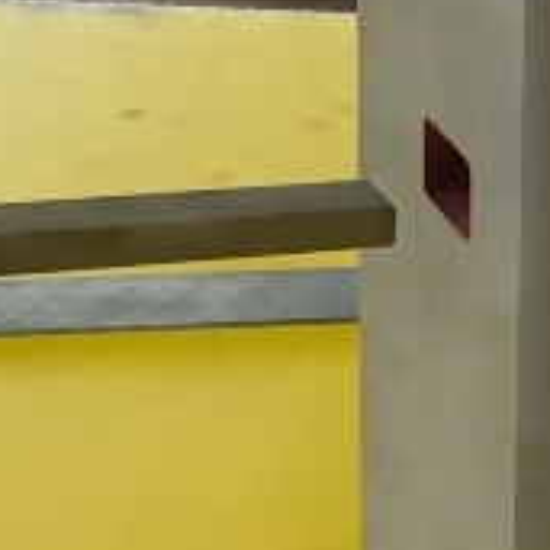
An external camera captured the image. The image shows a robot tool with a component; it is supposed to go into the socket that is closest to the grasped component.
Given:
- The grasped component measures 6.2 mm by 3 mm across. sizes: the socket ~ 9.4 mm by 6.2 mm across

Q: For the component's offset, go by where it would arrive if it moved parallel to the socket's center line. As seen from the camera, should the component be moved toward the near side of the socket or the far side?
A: far
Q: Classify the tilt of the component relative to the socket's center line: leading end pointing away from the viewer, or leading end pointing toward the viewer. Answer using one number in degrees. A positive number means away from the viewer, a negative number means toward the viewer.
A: +2
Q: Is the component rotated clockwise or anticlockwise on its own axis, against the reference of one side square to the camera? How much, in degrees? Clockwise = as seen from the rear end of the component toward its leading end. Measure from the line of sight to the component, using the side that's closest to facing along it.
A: Clockwise, 22 degrees
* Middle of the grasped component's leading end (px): x=383, y=212
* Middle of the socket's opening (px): x=446, y=178
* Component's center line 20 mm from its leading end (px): x=101, y=232
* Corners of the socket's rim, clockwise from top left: x=424, y=114, x=470, y=164, x=469, y=244, x=424, y=191
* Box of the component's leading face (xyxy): [368, 176, 399, 248]
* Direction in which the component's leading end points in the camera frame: [0.94, -0.02, 0.34]
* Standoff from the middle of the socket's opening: 6.0 mm
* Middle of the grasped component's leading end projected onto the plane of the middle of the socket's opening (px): x=463, y=200
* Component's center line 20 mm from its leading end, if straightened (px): x=101, y=255
